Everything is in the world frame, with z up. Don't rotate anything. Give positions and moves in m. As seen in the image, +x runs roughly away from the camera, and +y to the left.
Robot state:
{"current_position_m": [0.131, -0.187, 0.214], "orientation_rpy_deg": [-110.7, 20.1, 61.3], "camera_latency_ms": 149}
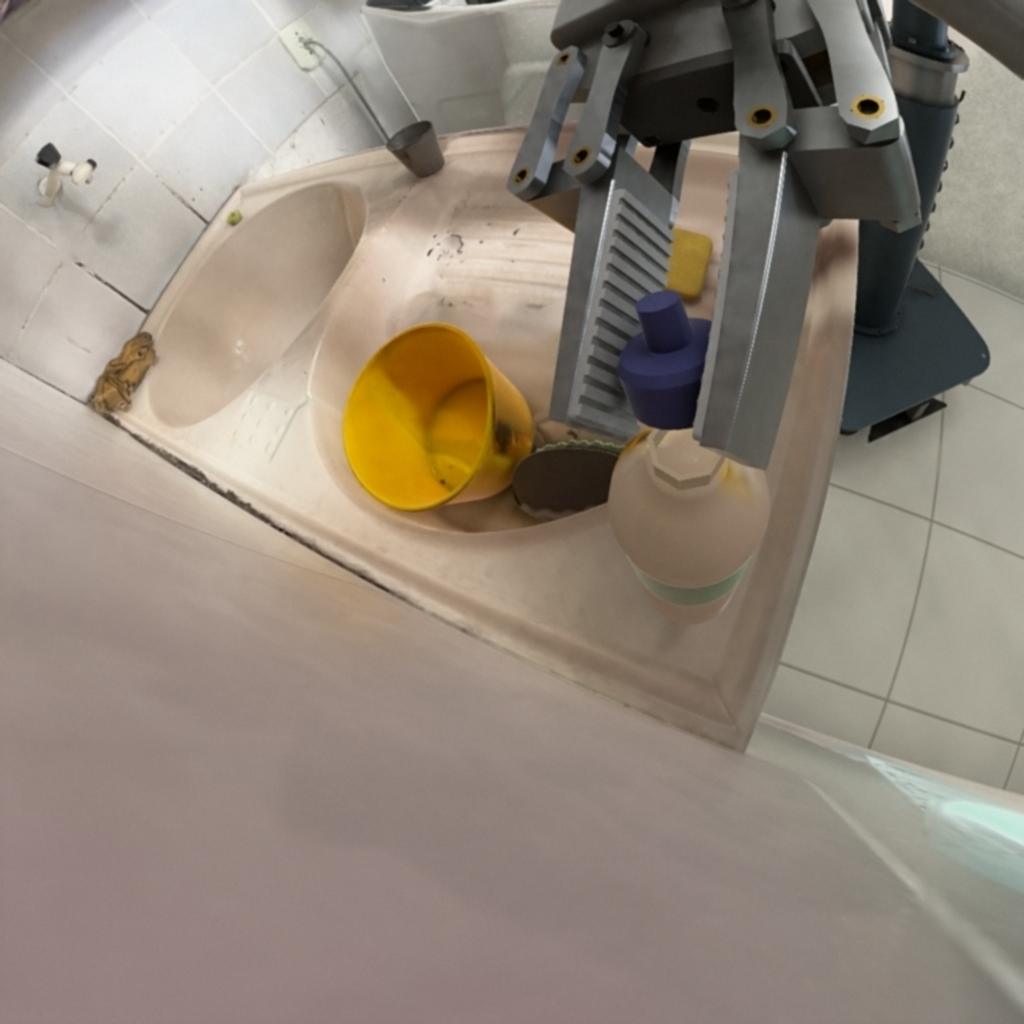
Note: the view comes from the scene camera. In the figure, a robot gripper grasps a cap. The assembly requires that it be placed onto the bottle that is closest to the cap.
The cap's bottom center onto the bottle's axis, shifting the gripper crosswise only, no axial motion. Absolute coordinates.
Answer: [0.129, -0.186, 0.214]
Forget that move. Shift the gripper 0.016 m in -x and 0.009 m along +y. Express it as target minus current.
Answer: [-0.016, 0.009, 0.000]
